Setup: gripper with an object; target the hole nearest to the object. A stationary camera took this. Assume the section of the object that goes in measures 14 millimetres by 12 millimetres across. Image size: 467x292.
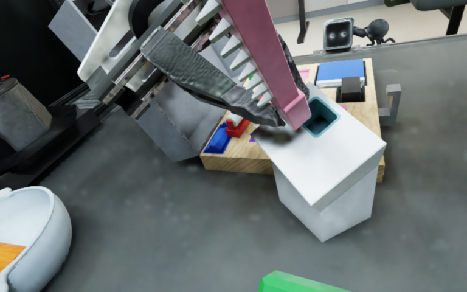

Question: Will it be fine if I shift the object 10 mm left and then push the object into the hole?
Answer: Not yet. That move goes the wrong way. Move the object 10 mm right. Then slide it straight in.

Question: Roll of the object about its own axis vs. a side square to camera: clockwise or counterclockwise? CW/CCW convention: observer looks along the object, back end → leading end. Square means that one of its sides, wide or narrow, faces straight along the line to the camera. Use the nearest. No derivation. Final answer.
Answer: Counterclockwise

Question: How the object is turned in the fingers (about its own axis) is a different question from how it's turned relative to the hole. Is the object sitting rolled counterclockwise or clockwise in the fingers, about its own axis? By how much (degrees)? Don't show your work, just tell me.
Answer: Clockwise, 5°

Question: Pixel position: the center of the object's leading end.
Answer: (295, 115)

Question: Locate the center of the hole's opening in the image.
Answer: (315, 116)

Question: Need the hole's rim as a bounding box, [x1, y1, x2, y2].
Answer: [294, 97, 338, 136]

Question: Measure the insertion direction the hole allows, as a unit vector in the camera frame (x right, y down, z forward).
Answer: [0.41, 0.30, 0.86]

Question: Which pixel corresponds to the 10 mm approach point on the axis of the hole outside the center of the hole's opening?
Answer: (313, 108)

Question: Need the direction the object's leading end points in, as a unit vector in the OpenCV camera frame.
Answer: [0.40, 0.29, 0.87]

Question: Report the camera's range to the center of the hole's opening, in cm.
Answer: 14.8 cm

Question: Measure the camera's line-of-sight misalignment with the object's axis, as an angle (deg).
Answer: 26°

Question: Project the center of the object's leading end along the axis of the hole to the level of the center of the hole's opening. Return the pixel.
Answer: (299, 123)

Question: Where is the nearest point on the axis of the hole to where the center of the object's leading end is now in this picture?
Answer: (313, 107)

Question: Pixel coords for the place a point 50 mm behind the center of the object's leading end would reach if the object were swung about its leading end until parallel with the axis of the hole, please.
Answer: (267, 59)

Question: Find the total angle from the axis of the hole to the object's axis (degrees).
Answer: 1°
